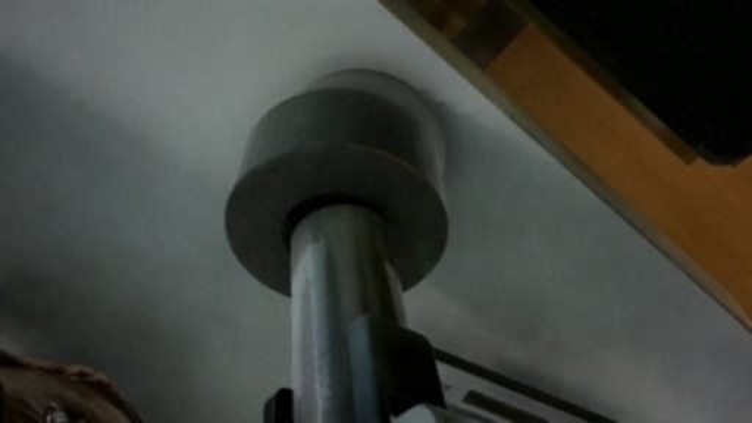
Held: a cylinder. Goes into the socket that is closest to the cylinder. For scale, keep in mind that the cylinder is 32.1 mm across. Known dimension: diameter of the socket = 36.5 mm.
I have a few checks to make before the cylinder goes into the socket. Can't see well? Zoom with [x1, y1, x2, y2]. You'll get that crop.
[230, 160, 450, 380]
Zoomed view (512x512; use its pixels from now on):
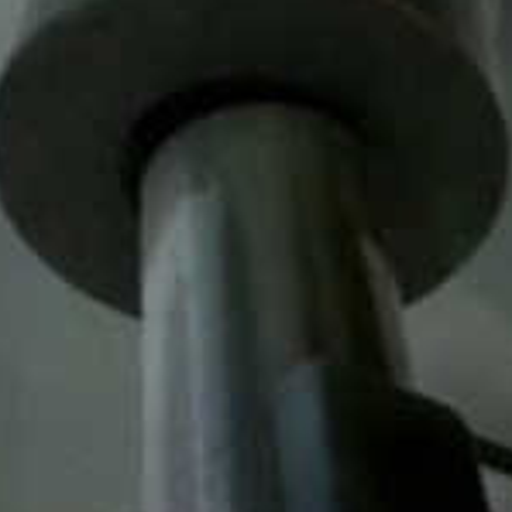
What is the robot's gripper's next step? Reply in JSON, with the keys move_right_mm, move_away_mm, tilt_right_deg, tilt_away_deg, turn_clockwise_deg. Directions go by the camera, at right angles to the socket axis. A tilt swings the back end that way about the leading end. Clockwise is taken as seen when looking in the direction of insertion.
{"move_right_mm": -1.6, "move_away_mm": 1.8, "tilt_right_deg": -7, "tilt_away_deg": 0, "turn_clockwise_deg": 0}
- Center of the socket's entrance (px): (248, 177)
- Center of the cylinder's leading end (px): (258, 188)
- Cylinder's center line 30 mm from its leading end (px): (277, 359)
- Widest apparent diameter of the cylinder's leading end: 233 px
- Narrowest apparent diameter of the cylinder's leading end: 164 px
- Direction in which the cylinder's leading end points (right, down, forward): [-0.12, -0.66, 0.74]
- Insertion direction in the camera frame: [0.00, -0.65, 0.76]
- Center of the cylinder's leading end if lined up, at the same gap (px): (246, 196)
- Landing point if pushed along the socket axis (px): (260, 169)
